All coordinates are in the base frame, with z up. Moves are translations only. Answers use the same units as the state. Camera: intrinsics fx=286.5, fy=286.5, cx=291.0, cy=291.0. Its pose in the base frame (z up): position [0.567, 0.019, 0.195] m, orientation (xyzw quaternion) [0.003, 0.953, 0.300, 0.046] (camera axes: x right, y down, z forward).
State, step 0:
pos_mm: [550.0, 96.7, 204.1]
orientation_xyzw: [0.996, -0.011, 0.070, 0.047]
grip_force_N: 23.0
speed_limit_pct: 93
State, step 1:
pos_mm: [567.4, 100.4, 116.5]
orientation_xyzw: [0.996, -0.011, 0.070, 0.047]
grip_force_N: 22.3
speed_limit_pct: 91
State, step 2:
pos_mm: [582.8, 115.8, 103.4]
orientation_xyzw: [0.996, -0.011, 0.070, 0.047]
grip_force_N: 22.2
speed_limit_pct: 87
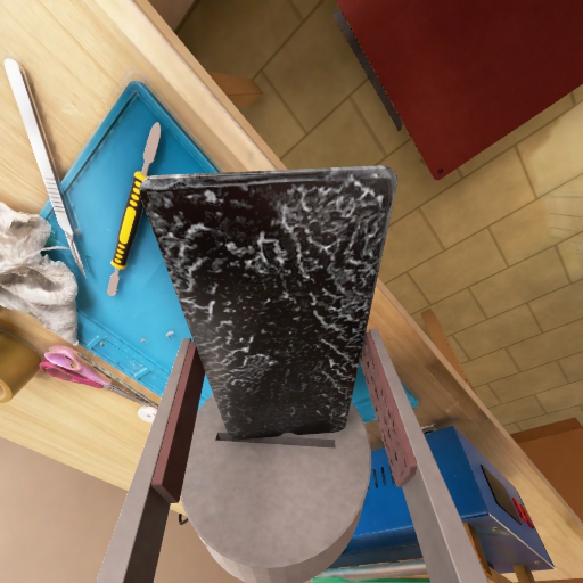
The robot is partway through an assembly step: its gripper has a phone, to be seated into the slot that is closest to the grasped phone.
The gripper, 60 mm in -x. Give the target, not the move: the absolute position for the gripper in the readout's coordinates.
[522.8, 115.8, 103.4]

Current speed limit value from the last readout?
87%
